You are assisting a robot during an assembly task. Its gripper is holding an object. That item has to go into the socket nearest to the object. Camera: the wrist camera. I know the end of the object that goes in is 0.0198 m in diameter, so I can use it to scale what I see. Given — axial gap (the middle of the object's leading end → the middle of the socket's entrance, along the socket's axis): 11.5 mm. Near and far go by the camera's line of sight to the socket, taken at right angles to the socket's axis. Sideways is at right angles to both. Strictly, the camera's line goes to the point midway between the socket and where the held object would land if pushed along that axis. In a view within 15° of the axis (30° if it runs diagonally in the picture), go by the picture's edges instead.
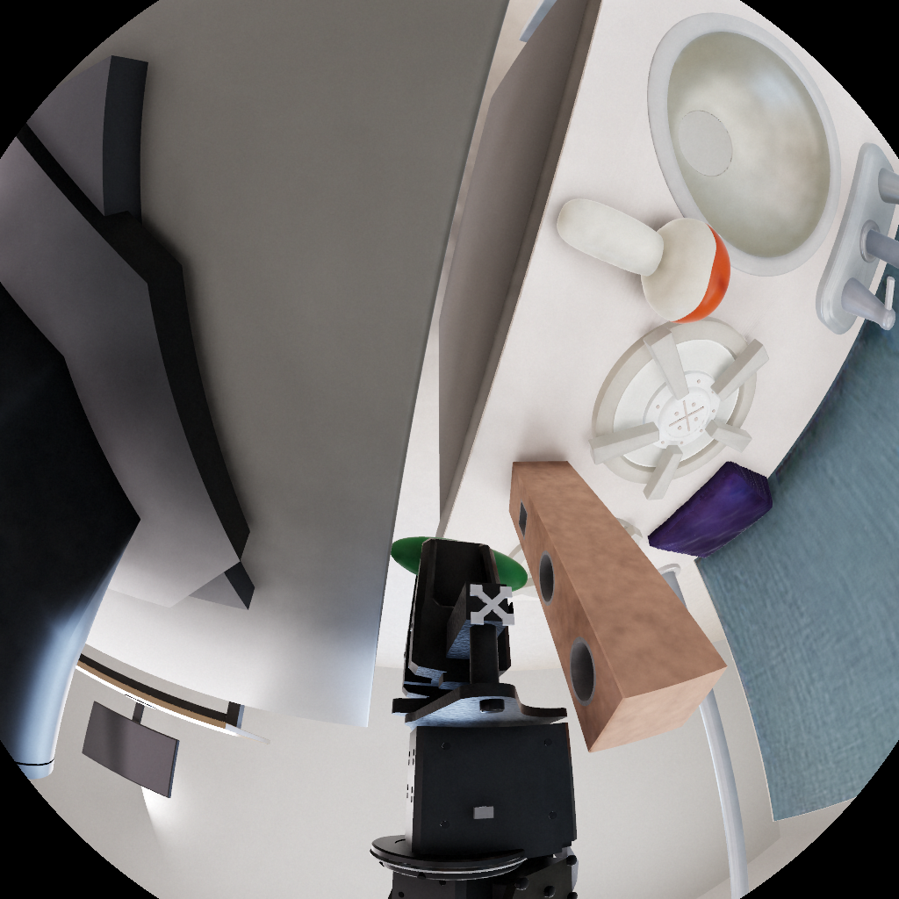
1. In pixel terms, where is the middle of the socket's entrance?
(546, 578)

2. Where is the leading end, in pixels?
(527, 579)

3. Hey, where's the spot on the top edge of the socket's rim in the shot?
(545, 554)

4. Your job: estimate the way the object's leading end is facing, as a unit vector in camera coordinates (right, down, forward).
[0.97, 0.25, 0.00]

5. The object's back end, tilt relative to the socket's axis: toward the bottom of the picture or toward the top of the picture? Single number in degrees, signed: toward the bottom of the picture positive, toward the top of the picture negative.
-14

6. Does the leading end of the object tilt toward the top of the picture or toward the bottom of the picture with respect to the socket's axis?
down

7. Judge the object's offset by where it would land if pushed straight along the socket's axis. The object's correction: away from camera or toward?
Away from the camera.

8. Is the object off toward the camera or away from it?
toward

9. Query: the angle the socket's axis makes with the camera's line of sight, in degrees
74

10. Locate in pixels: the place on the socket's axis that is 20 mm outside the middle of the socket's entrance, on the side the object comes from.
(502, 580)

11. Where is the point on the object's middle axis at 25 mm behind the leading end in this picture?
(469, 567)

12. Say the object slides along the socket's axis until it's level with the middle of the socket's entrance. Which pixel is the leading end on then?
(553, 578)
